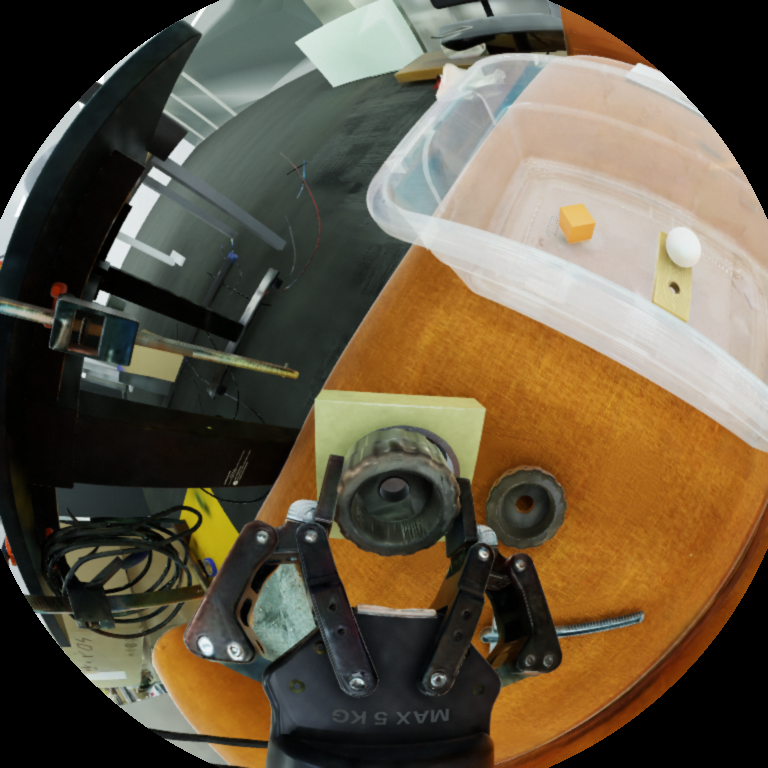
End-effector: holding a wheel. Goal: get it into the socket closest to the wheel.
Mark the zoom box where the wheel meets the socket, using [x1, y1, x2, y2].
[300, 350, 540, 590]
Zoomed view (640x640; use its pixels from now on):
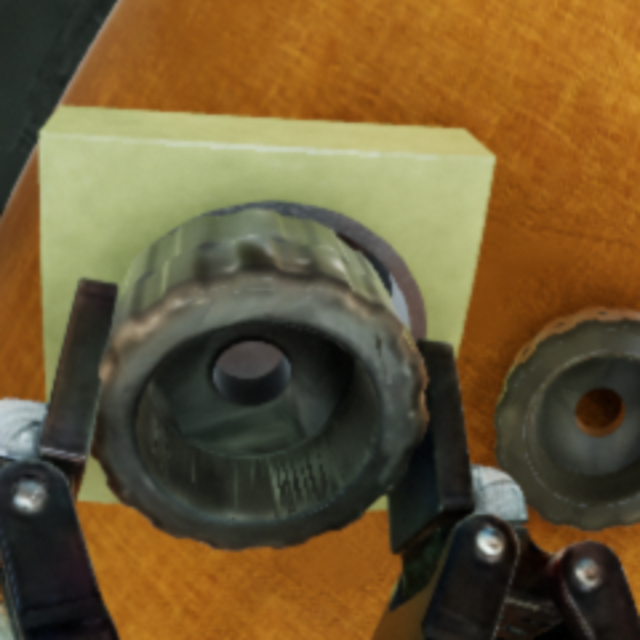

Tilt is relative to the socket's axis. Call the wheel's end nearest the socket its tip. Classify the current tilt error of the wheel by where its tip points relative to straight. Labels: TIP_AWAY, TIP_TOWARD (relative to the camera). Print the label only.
TIP_AWAY

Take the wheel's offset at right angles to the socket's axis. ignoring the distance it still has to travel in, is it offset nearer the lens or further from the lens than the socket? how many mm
nearer the lens, 9 mm

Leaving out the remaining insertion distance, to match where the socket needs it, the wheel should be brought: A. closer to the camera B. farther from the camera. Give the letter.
B

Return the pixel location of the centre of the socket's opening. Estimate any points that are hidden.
[267, 351]

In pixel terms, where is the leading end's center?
[248, 347]

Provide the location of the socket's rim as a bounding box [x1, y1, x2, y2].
[122, 218, 409, 460]

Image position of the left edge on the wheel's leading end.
[102, 361]

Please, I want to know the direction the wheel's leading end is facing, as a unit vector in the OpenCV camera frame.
[-0.03, -0.16, 0.99]

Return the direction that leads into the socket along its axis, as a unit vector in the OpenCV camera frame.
[-0.01, -0.22, 0.97]

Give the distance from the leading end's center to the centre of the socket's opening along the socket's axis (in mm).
12

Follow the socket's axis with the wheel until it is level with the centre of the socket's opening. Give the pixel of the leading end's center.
[246, 319]
